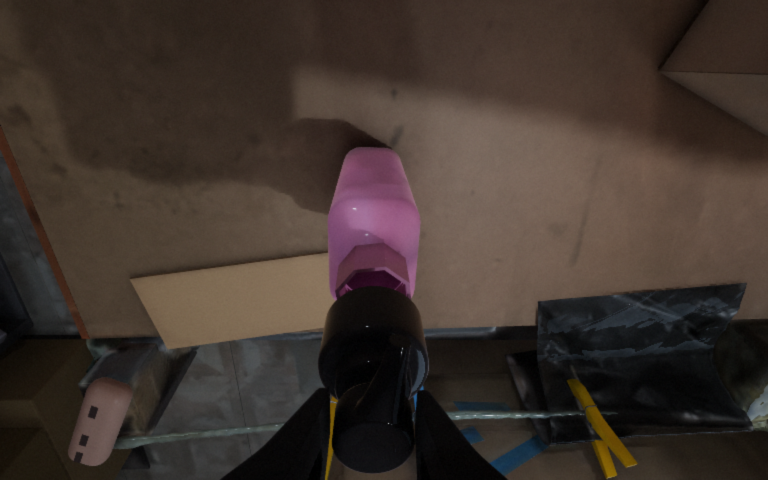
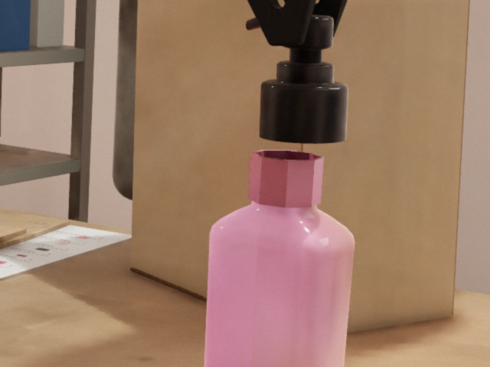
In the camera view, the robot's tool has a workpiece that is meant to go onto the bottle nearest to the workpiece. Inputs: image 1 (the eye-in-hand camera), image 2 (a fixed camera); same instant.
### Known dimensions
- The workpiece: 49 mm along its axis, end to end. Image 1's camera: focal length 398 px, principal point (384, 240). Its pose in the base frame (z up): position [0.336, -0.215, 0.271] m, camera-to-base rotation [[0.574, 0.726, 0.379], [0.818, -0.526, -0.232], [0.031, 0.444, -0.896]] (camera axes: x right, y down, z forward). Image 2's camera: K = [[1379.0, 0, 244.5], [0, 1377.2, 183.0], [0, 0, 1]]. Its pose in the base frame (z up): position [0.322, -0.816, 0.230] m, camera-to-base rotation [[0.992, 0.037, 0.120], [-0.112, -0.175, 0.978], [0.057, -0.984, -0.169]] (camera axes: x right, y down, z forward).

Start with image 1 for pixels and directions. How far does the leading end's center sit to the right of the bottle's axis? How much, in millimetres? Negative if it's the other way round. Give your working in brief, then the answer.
Leading end at (373, 327), bottle at (373, 299)
Gap along the axis ≈ 8.0 mm
Pushed straight on, it lands at (373, 314)
Its miss has a component of 0.6 px left
Scale that way ≈ 2.65 px/mm
Offset = 0.6 / 2.65 = 0.2 mm
So: -0.2
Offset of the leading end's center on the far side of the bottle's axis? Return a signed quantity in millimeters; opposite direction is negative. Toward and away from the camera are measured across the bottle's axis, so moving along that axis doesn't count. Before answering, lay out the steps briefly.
Image 1: leading end at (373, 327), bottle at (373, 299)
Image 2: leading end at (302, 137), bottle at (287, 154)
Let g be the gap along the axis, d the offset away from image 1's camera, and s the offset to the right in image 1
s ≈ -0.2 mm
In image 1 it looks 9.9 mm out along the axis: 0.57 g + 0.82 d = 9.9
In image 2 it looks 7.4 mm out along the axis: 0.99 g - 0.07 d + 0.13 s = 7.4
Solving: g = 8.0 mm, d = 6.5 mm
So: 6.5
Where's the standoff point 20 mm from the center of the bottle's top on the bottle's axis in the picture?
(374, 335)
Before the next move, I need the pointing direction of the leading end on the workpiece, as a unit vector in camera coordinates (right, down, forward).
[-0.02, -0.42, 0.91]
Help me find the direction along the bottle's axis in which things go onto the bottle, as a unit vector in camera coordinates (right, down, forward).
[-0.03, -0.44, 0.90]
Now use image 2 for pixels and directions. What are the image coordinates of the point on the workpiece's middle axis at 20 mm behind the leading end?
(304, 88)
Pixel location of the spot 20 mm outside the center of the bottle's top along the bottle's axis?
(290, 106)
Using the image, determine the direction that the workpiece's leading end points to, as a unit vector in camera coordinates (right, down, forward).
[-0.03, 0.99, 0.17]
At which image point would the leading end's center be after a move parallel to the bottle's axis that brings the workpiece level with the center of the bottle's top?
(301, 156)
